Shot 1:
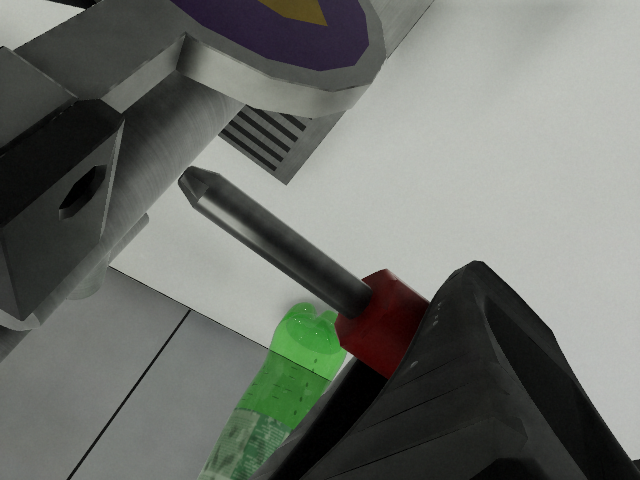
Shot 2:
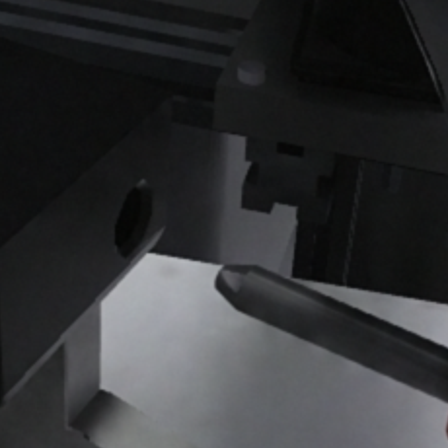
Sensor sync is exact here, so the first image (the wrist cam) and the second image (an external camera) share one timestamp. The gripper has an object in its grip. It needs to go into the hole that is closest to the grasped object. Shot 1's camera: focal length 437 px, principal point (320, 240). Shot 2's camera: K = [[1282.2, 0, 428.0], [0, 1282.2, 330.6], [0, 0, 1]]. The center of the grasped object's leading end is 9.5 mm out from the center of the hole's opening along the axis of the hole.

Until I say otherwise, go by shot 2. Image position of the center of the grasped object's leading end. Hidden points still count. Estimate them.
(219, 276)

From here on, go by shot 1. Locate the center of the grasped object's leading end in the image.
(183, 173)

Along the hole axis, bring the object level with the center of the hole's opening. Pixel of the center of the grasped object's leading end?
(125, 132)

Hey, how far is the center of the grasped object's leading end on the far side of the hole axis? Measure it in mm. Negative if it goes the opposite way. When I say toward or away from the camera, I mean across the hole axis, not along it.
-0.5

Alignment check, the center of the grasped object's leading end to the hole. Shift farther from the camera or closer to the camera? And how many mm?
Farther, 0.5 mm

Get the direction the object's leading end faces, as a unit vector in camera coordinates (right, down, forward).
[-0.77, -0.58, -0.26]

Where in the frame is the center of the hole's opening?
(81, 190)

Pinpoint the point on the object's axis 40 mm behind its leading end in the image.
(386, 322)

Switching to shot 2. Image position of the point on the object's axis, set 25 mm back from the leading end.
(400, 355)

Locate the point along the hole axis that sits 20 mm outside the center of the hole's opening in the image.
(287, 271)

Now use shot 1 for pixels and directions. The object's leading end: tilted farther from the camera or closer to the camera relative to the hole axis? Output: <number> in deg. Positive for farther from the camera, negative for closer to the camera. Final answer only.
-5

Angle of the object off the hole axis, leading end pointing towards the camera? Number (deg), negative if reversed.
5

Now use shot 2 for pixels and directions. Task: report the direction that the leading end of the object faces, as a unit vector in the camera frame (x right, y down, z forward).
[-0.90, -0.39, 0.19]

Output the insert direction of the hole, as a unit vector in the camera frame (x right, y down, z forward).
[-0.94, -0.32, 0.15]

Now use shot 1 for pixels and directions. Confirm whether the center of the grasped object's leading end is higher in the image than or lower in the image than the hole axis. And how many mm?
Higher, 10.0 mm

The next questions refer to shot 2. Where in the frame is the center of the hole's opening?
(131, 218)

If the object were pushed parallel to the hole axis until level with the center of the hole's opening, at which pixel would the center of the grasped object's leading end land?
(150, 252)

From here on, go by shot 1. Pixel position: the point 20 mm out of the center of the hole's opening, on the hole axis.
(203, 271)

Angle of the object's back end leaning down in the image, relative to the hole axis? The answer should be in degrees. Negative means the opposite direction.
1
